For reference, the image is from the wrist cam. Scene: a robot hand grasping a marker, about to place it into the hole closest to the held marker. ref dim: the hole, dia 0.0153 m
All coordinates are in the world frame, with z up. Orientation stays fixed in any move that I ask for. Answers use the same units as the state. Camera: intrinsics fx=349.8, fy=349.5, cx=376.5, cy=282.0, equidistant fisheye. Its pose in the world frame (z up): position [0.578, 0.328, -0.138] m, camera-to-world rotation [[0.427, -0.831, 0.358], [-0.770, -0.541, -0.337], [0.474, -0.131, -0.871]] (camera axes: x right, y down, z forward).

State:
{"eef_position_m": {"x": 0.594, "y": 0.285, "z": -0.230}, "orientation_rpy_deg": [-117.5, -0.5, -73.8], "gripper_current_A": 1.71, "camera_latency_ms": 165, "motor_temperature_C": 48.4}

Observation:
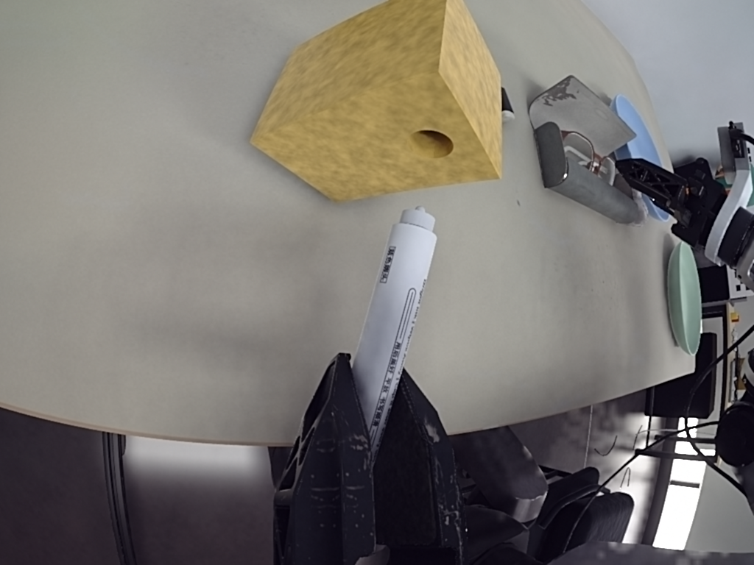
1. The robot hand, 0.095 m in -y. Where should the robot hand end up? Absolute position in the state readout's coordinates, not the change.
{"x": 0.594, "y": 0.190, "z": -0.230}
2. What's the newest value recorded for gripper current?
1.71 A
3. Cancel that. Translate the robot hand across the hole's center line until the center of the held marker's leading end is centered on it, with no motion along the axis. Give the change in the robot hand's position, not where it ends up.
{"x": 0.001, "y": -0.002, "z": -0.003}
